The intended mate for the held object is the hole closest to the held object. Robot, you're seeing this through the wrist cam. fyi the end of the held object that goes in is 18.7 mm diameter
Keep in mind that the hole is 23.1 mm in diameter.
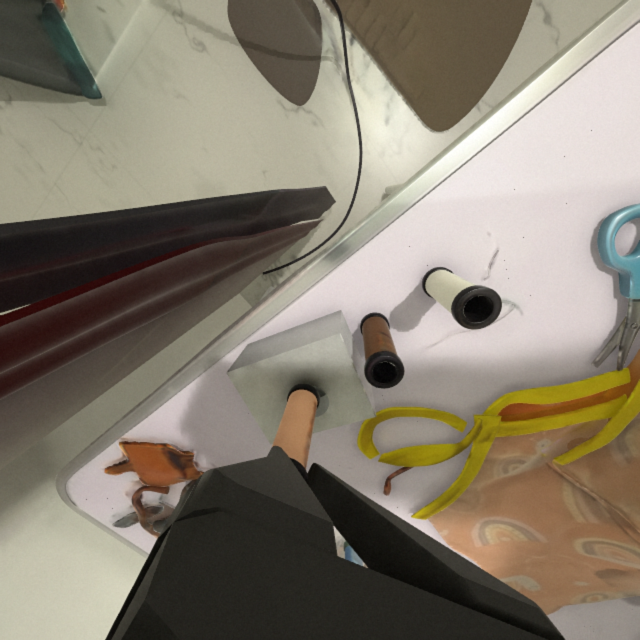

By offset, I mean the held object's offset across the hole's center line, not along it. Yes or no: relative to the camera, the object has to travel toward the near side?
No

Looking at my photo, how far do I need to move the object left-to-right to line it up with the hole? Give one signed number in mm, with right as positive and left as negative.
+3.7 mm

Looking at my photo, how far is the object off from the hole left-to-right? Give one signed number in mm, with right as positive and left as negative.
-3.7 mm
